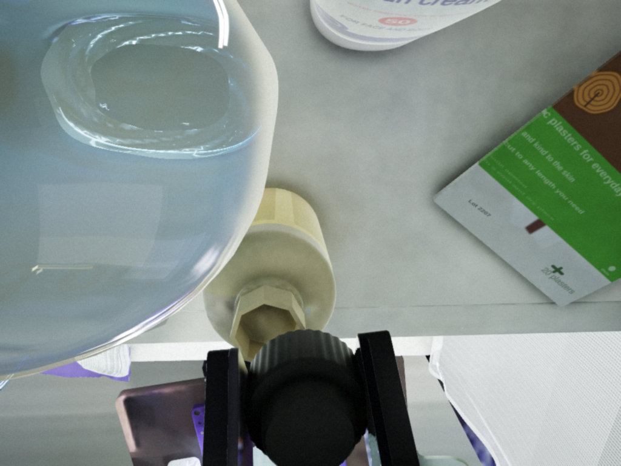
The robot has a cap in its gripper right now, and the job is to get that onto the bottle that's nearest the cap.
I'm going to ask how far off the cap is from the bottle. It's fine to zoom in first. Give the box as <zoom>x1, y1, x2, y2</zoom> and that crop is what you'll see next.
<zoom>160, 186, 440, 466</zoom>
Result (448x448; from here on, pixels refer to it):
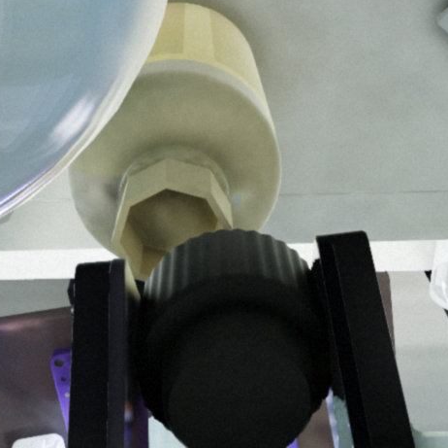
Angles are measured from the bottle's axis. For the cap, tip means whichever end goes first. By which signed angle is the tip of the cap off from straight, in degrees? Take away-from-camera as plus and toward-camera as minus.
+2°
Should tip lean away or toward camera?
toward
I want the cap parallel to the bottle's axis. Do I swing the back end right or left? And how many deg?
0°
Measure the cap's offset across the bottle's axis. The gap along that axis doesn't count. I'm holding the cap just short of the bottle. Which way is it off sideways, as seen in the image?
Right.
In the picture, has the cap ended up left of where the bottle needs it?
No
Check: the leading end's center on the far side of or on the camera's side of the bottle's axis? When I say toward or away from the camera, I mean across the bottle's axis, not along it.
camera's side
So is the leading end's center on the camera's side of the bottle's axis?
yes
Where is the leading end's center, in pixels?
[231, 310]
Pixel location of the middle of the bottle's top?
[172, 236]
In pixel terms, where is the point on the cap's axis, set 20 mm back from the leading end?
[238, 402]
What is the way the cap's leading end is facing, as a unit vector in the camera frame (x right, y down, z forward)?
[-0.06, -0.26, 0.96]
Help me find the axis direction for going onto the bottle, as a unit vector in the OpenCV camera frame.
[-0.06, -0.29, 0.95]
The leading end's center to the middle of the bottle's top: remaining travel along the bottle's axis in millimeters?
26.6 mm
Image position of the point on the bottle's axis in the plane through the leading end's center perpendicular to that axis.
[167, 325]
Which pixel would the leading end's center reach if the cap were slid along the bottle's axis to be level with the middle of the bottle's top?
[224, 224]
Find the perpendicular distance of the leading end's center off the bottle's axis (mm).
9.8 mm
